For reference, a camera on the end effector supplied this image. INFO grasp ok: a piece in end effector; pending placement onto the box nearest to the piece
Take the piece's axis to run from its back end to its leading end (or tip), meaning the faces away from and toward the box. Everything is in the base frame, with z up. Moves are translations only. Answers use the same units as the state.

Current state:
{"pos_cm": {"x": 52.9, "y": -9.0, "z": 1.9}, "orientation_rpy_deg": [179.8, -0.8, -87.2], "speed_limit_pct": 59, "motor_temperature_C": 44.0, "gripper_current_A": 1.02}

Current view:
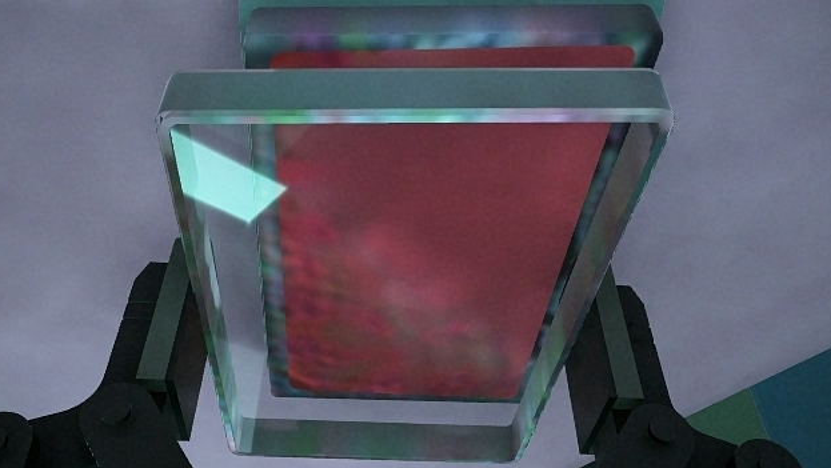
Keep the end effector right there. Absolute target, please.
{"x": 52.9, "y": -9.0, "z": 1.9}
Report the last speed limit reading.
59%
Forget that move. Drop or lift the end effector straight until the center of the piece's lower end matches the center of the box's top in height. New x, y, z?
{"x": 52.9, "y": -9.0, "z": 0.8}
